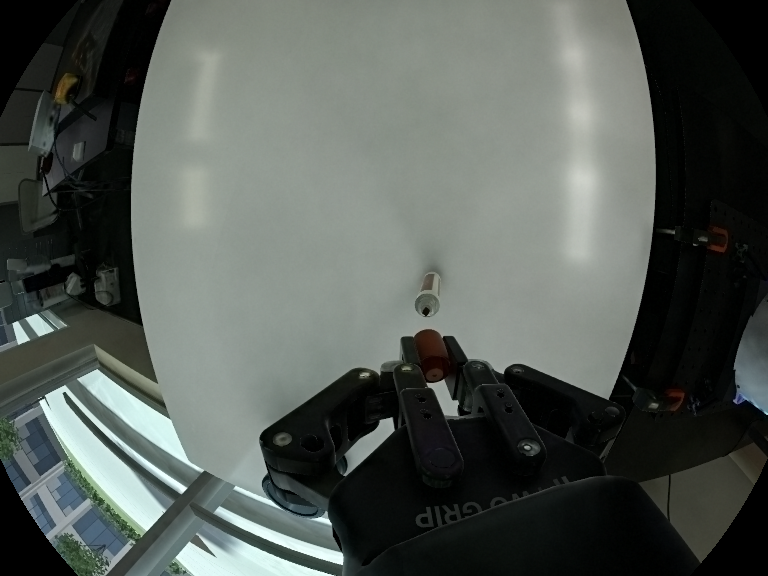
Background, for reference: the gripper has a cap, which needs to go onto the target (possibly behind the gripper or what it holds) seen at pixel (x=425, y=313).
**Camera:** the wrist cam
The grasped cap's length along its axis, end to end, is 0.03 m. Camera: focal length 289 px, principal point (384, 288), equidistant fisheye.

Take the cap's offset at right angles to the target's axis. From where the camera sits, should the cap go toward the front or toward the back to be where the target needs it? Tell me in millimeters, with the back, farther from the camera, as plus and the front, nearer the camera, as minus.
-10 mm

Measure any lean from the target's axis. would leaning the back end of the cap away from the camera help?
no

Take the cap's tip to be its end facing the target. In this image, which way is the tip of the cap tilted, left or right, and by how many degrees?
Left, 12.5 degrees

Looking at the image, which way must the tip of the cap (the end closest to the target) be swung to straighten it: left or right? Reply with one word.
right

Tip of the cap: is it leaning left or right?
Left.

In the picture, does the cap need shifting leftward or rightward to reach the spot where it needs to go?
It needs shifting leftward.
